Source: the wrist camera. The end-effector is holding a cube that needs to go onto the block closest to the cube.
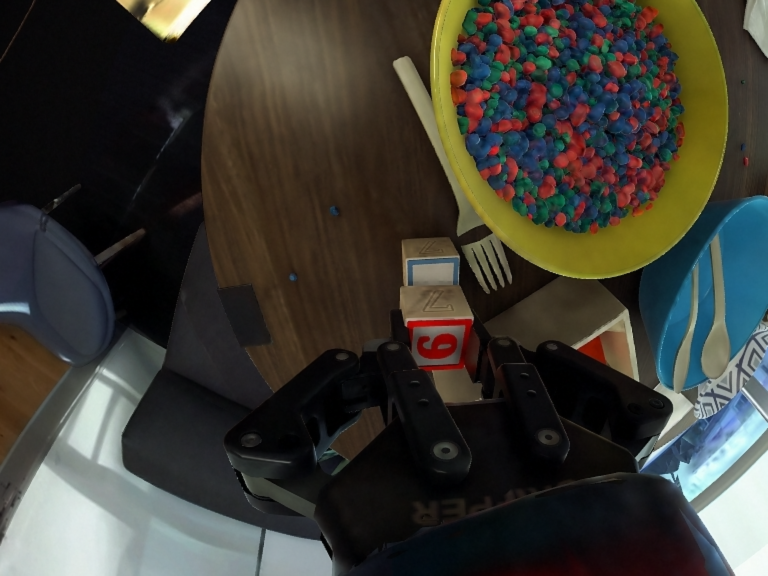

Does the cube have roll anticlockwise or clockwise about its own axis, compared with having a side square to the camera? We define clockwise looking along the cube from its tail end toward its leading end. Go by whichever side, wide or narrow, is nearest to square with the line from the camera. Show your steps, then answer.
Across its leading end, its midline runs from (399, 310) to (456, 309)
Square to the camera, that would run from (400, 317) to (456, 302)
So it's rolled about 16° clockwise
So: Clockwise
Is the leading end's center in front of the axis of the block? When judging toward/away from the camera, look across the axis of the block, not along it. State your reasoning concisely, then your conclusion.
Leading end at (428, 310), block at (433, 282)
Gap along the axis ≈ 18.0 mm
Pushed straight on, it lands at (423, 292)
Its miss has a component of 6.9 px away from the viewer
Scale that way ≈ 1.54 px/mm
Offset = 6.9 / 1.54 = 4.5 mm
So: No
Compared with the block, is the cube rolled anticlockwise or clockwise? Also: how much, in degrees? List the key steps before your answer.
Across its leading end, its midline runs from (399, 310) to (456, 309)
Matched to the block, that would run from (399, 312) to (457, 308)
So it's rolled about 3° clockwise
So: Clockwise, 3°
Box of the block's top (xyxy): [407, 257, 459, 306]
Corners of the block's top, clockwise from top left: (407, 260), (459, 257), (457, 302), (408, 306)
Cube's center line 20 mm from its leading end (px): (434, 333)
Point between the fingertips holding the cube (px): (430, 324)
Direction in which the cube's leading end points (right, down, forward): [-0.03, -0.49, 0.87]
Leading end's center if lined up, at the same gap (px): (439, 299)
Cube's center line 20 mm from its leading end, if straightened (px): (434, 333)
